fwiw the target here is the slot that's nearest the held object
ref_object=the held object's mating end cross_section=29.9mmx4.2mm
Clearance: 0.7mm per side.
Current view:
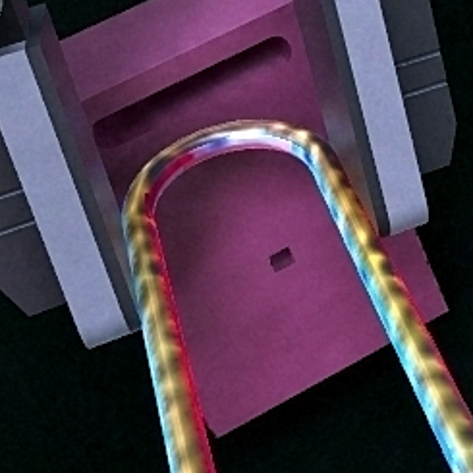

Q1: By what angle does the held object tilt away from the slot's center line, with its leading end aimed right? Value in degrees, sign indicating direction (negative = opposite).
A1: 0
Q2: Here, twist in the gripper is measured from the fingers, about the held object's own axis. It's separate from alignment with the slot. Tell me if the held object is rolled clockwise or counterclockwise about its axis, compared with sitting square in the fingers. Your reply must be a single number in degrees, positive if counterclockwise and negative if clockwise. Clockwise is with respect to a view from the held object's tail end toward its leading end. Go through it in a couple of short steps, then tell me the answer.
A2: Across its leading end, its midline runs from (166, 147) to (251, 119)
Square in the fingers, that would run from (166, 148) to (251, 118)
So it's rolled about 2° clockwise
Answer: -2
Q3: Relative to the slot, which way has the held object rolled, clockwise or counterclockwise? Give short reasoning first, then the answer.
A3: Across its leading end, its midline runs from (166, 147) to (251, 119)
Matched to the slot, that would run from (169, 153) to (249, 113)
So it's rolled about 10° clockwise
Answer: Clockwise
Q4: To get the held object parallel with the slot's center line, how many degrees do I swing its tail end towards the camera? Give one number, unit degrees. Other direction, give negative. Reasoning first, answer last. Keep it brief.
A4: If it were straight, the held object would be seen about 34° from end-on
It's seen about 36° from end-on
Its tail end leans 36 - 34 = 2° away from the camera, so its leading end points towards the camera
Answer: 2
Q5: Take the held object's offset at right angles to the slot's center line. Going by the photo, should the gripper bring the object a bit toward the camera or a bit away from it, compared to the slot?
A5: A bit toward the camera, 5.5 mm.
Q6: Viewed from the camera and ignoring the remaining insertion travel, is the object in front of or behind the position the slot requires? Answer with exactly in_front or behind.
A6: behind
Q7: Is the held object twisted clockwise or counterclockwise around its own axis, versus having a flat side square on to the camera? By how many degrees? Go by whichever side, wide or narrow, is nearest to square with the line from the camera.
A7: 6° clockwise
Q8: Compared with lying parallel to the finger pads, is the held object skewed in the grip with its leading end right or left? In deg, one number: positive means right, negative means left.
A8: -2
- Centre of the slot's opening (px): (193, 92)
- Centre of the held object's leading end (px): (209, 133)
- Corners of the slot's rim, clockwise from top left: (84, 126), (283, 30), (296, 59), (101, 154)
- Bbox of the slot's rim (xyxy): [84, 30, 296, 154]
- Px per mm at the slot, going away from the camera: 5.8
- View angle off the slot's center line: 32°
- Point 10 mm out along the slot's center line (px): (207, 127)
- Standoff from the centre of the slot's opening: 3.5 mm
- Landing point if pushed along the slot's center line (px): (204, 121)
